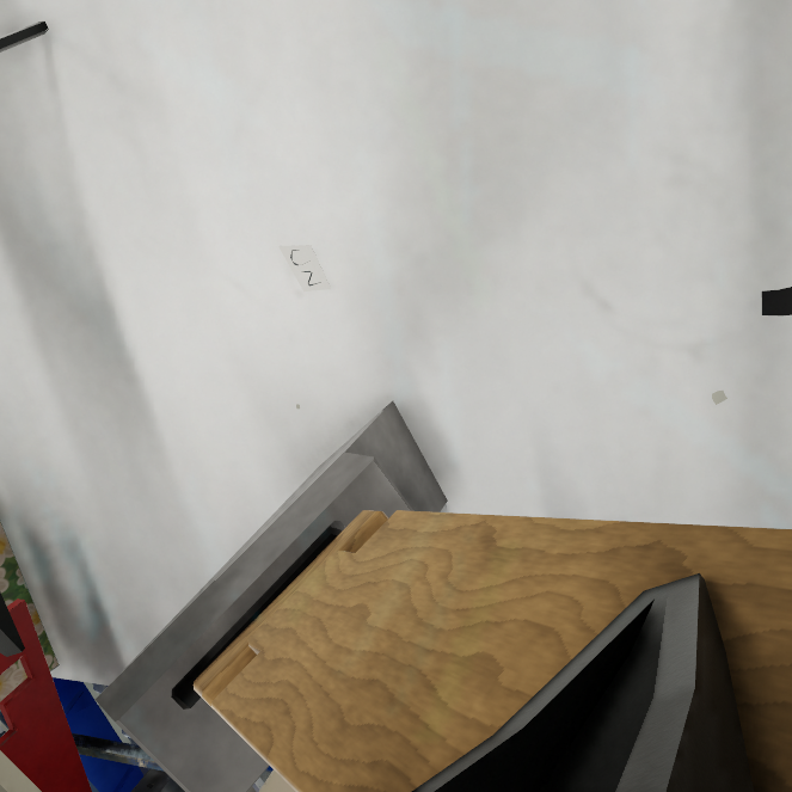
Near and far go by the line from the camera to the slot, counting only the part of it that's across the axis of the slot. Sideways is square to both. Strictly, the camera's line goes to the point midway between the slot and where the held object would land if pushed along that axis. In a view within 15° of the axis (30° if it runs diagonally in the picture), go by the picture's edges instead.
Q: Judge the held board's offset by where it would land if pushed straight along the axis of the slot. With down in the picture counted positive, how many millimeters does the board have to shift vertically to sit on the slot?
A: 5.5 mm

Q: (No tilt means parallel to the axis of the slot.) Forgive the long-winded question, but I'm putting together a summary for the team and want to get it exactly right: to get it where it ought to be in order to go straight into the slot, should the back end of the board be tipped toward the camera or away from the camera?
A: Away

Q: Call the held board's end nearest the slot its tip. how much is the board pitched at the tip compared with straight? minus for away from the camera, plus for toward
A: -11°
